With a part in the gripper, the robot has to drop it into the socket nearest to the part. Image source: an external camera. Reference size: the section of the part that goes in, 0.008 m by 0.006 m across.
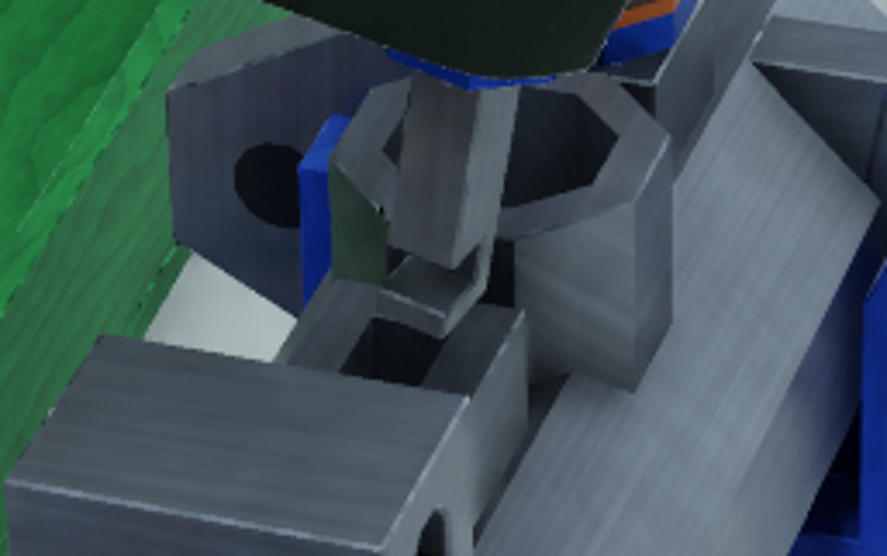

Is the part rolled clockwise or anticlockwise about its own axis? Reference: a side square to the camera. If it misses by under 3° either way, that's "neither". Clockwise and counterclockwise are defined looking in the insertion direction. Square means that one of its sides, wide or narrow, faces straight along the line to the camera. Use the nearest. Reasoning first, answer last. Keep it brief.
Across its bottom, its midline runs from (395, 288) to (464, 316)
Square to the camera, that would run from (392, 296) to (468, 308)
So it's rolled about 21° clockwise
So: Clockwise
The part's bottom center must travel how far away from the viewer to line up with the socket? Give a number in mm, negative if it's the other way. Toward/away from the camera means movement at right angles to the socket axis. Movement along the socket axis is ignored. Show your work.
Bottom at (430, 302), socket at (394, 353)
Gap along the axis ≈ 5.8 mm
Pushed straight in, it lands at (431, 363)
Its miss has a component of 11.1 px toward the viewer
Scale that way ≈ 7.24 px/mm
Offset = 11.1 / 7.24 = 1.5 mm
So: 1.5
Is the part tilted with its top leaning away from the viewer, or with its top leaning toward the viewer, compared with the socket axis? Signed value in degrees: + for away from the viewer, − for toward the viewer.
-4
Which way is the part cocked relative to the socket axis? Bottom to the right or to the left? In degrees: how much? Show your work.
Bottom at (430, 302)
20 mm back along its center line: (463, 95)
If it were straight, that would be at (424, 83)
The difference has a component of 38.9 px to the right
At about 13.2 px/mm, that's 38.9 / 13.2 = 2.9 mm
Its top leans asin(2.9 / 20) = 8° that way, so its bottom points to the left
So: 8° left
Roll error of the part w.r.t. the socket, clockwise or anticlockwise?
Clockwise
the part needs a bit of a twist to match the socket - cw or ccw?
ccw
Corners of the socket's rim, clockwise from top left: (371, 316), (453, 330), (417, 391), (335, 377)
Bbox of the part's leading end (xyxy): [372, 262, 487, 342]
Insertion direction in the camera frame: [0.02, 0.84, 0.54]
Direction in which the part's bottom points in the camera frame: [-0.13, 0.80, 0.59]
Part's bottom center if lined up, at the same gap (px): (392, 292)
